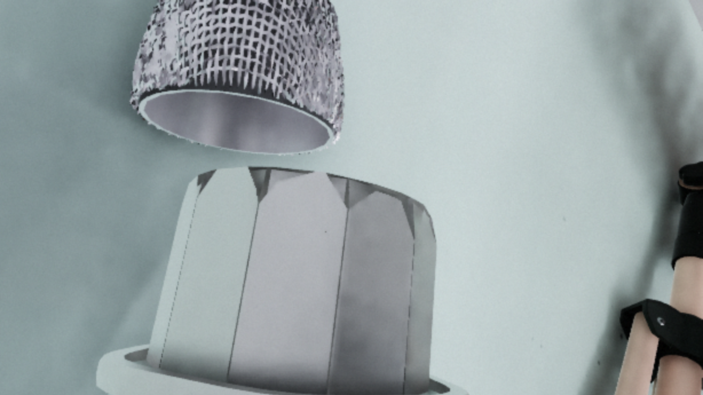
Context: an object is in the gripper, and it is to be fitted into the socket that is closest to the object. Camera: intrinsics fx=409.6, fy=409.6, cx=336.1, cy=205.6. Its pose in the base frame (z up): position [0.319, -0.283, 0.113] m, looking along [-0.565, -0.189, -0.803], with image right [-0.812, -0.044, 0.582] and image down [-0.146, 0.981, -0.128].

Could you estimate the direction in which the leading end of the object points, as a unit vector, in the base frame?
[-0.10, -0.99, -0.03]
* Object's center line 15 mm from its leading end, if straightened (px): (304, 297)
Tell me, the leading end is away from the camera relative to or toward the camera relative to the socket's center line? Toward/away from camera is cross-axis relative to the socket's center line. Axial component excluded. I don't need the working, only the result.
Toward
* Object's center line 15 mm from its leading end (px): (300, 297)
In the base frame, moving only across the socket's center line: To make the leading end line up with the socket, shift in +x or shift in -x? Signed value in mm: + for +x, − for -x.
3.0
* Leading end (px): (312, 209)
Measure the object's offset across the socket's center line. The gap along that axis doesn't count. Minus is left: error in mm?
15.5 mm
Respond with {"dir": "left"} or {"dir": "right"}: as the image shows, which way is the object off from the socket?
{"dir": "right"}
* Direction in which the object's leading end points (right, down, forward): [0.11, -0.96, 0.27]
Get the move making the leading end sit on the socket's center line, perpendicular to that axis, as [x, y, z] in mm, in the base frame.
[3.0, -1.9, -30.0]
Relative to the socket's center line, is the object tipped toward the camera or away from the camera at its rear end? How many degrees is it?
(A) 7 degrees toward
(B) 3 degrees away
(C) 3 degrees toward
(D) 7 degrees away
A
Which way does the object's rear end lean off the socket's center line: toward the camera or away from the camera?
Toward
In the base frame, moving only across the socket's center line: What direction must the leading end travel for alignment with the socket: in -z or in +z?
-z
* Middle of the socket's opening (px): (241, 128)
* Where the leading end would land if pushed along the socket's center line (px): (322, 96)
